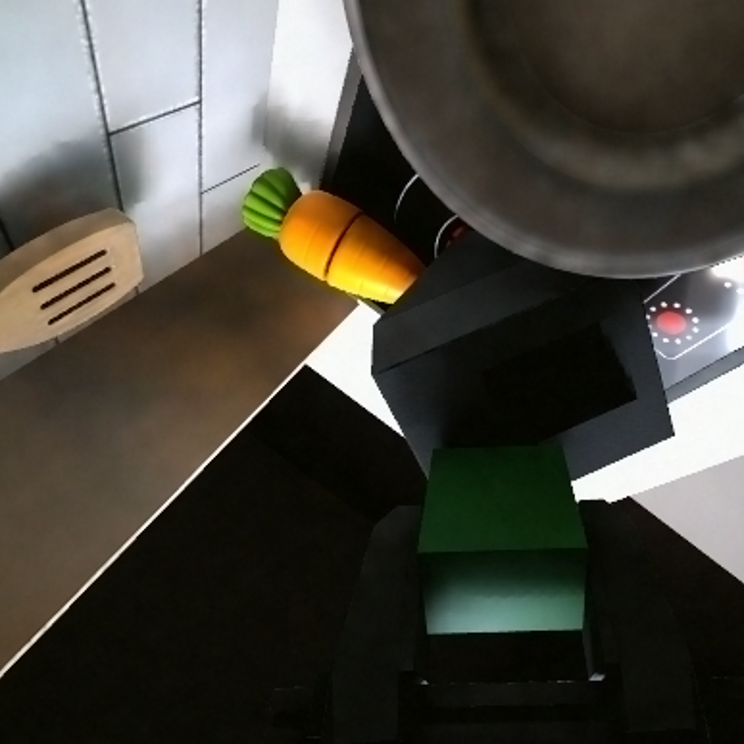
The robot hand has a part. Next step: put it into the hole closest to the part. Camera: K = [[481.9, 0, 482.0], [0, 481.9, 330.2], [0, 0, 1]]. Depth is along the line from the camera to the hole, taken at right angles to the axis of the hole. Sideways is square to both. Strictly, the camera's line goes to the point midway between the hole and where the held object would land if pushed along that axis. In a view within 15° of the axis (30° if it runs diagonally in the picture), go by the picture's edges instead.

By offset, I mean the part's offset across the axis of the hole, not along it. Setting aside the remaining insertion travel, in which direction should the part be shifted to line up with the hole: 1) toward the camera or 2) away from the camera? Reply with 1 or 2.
1
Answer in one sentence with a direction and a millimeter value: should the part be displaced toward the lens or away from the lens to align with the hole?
It should be displaced 15 mm toward the lens.
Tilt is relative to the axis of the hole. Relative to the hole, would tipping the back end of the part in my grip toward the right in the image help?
Yes
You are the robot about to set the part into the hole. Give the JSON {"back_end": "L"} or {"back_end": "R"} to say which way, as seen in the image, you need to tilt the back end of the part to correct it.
{"back_end": "R"}
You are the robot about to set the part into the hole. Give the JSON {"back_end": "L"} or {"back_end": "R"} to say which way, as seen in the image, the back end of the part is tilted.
{"back_end": "L"}
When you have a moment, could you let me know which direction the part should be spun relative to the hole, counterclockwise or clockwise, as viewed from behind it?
Counterclockwise
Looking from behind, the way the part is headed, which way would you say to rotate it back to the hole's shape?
Counterclockwise.
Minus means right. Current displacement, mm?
31 mm
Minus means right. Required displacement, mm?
-31 mm
